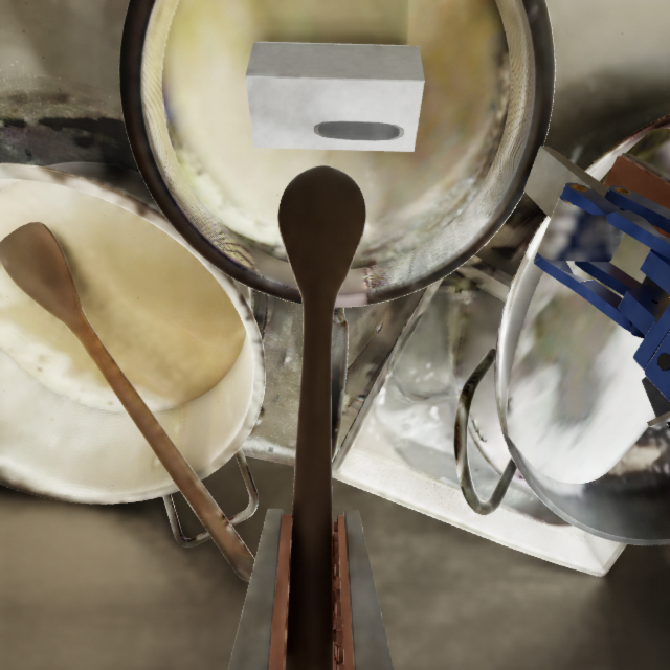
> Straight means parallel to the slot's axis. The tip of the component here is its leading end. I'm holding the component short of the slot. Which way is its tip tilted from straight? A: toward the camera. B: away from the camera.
A
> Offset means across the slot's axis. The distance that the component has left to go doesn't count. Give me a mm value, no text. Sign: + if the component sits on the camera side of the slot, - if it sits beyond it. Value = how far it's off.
-2.6
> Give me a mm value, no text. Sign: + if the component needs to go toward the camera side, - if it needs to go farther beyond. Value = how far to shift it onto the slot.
2.6
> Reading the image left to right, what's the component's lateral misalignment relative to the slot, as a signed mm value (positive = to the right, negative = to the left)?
-16.3 mm
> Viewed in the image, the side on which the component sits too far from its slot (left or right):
Left
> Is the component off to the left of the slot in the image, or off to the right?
It's off to the left.
